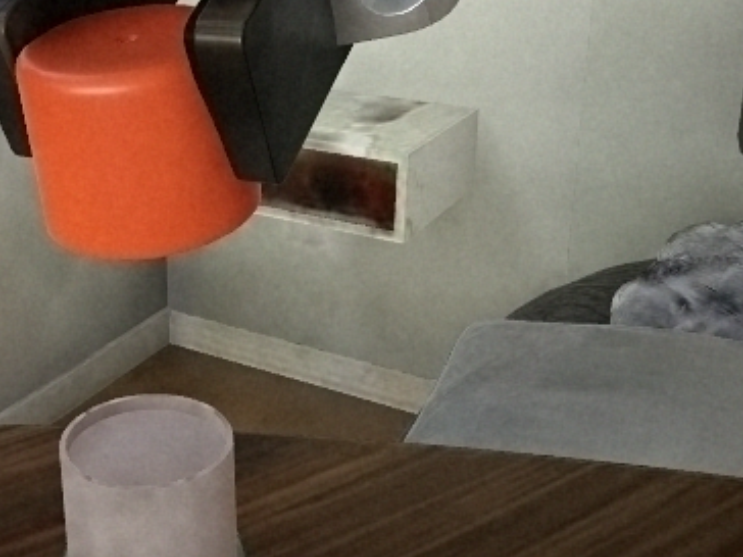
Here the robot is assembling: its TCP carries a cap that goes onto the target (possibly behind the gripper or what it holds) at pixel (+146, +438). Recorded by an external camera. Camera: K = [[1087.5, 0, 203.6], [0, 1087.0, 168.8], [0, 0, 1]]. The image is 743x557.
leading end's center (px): (154, 205)
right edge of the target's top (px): (233, 432)
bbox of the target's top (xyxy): [59, 394, 232, 489]
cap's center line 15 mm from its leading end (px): (135, 90)
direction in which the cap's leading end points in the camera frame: [0.13, 0.90, 0.43]
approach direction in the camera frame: [0.03, 0.95, 0.31]
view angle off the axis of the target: 58 degrees

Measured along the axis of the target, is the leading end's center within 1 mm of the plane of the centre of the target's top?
no
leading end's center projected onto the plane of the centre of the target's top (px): (167, 451)

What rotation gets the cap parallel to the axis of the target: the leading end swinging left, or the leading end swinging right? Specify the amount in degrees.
6 degrees left

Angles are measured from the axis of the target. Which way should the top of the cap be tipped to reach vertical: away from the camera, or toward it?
away

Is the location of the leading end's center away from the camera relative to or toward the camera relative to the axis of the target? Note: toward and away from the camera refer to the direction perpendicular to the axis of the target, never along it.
toward

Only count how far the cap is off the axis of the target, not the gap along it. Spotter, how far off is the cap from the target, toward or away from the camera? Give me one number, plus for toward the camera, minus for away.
+3.4 mm
